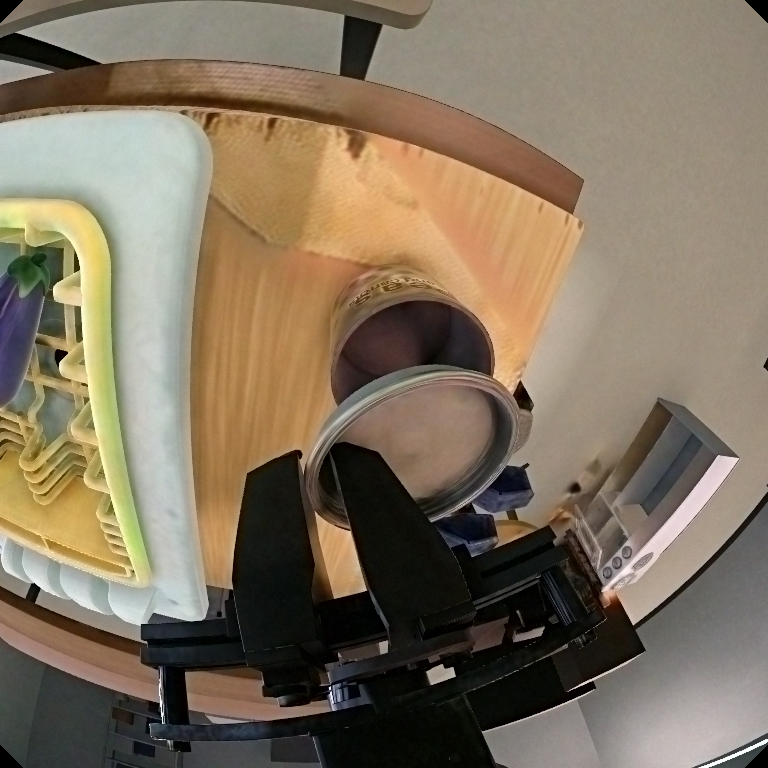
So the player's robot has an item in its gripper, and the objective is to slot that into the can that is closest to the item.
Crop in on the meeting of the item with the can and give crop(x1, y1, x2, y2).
crop(260, 280, 570, 590)
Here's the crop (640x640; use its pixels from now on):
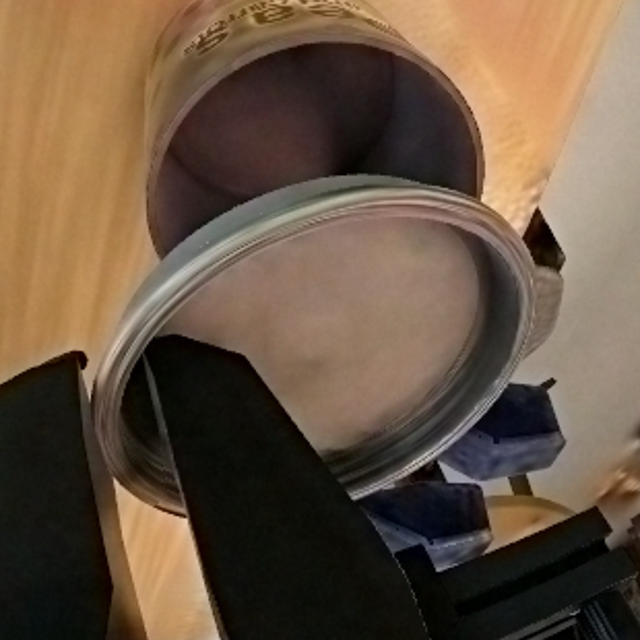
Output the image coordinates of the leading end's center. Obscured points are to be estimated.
[311, 346]
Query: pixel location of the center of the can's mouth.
[322, 202]
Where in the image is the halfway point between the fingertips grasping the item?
[125, 408]
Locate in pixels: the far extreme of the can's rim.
[361, 321]
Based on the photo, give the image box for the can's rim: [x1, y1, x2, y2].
[157, 44, 476, 331]
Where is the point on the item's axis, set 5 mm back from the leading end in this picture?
[323, 371]
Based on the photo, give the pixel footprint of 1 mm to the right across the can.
5.6
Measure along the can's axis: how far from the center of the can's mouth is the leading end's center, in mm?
33.8 mm
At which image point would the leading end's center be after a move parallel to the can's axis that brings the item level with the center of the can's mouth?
[274, 224]
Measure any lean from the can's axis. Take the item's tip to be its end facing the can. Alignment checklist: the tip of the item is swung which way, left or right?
left
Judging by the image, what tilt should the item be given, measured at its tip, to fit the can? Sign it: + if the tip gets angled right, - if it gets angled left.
7°
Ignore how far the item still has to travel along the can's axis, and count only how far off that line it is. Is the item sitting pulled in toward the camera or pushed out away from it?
Pushed out away from the camera, 1.1 mm.
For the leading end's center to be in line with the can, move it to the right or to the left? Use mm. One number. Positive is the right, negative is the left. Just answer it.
9.4
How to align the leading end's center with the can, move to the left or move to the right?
Right
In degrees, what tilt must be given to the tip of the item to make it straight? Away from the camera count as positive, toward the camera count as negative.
+8°
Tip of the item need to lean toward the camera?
No
